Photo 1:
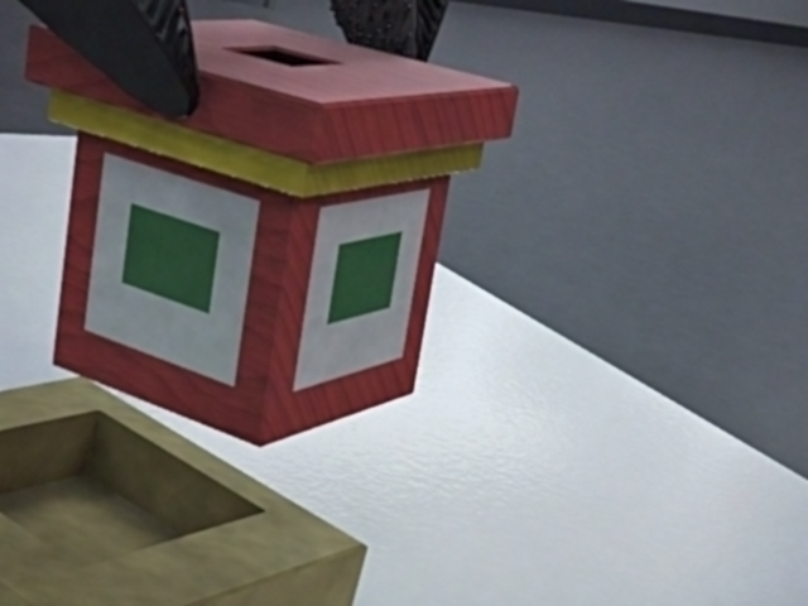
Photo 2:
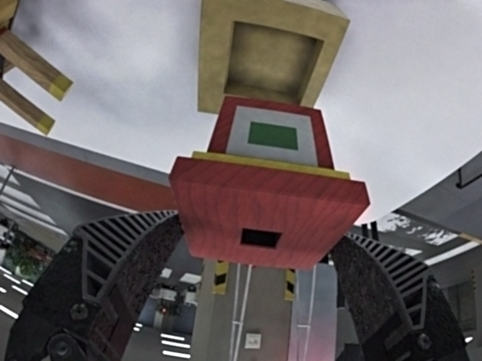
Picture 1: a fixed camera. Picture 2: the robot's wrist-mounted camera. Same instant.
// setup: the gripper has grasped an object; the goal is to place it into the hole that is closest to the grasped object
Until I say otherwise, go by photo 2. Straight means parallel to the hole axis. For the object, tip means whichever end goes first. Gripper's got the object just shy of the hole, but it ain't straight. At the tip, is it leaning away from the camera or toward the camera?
Away
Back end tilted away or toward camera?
toward
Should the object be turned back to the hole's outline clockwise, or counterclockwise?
clockwise
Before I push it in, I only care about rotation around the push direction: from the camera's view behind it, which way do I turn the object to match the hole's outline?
Clockwise
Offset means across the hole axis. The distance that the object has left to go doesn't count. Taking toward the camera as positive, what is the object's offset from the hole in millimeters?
-29.5 mm
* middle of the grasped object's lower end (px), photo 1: [237, 380]
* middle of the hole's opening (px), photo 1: [91, 480]
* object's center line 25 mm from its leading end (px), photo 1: [253, 264]
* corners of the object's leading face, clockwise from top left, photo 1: [50, 365], [218, 323], [415, 395], [260, 449]
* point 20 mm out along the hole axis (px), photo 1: [108, 398]
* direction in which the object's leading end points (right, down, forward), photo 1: [-0.16, 0.95, 0.27]
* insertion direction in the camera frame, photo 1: [-0.24, 0.92, 0.31]
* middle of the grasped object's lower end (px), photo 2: [267, 137]
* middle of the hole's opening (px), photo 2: [269, 67]
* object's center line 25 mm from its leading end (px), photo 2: [265, 167]
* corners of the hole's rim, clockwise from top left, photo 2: [231, 20], [324, 40], [299, 108], [223, 93]
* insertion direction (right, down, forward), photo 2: [0.11, -0.82, 0.56]
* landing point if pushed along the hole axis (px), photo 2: [268, 102]
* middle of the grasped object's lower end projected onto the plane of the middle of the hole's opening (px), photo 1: [200, 534]
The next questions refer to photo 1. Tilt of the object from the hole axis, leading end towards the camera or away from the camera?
towards
